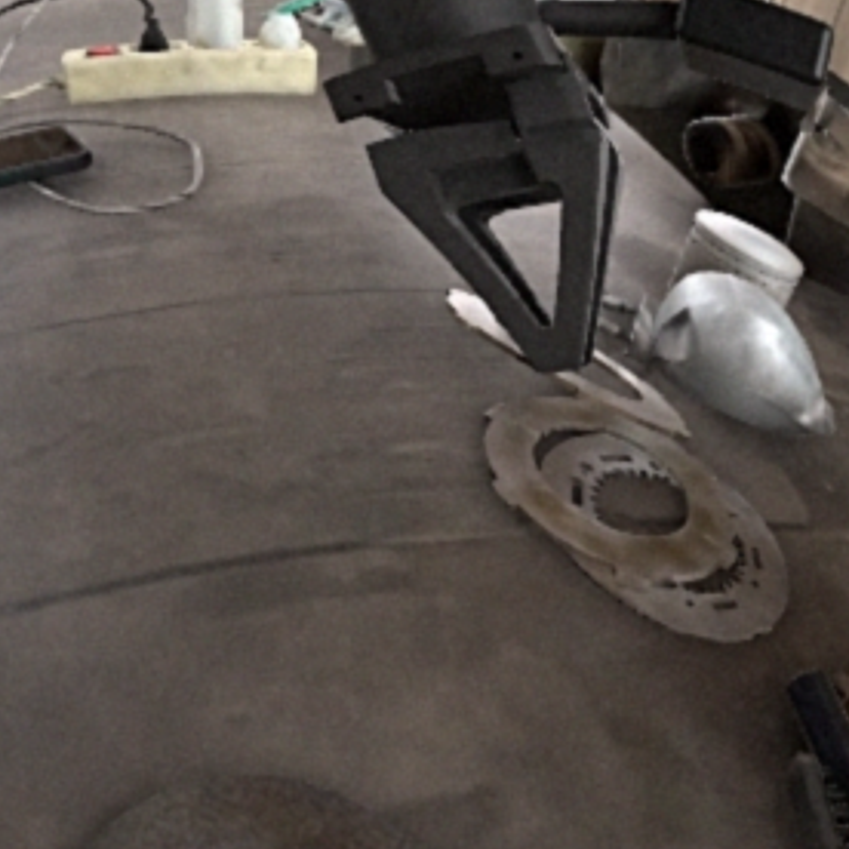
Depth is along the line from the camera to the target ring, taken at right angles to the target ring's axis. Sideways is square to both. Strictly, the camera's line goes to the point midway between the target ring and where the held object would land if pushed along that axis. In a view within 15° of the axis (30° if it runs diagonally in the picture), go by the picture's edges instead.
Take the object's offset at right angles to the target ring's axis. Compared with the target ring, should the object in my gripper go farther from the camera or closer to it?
It should go closer to the camera.
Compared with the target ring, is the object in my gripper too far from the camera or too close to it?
It's too far from the camera.
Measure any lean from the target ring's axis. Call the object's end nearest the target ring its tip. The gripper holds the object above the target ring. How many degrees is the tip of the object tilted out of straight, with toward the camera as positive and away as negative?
+19°
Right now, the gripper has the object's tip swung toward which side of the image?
Left
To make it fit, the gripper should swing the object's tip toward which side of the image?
Right
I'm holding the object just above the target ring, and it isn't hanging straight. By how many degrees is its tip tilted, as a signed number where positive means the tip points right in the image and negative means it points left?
-7°
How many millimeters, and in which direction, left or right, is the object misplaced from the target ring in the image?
31.0 mm, left
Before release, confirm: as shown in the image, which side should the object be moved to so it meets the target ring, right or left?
Right
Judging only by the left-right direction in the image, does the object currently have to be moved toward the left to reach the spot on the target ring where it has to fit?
No
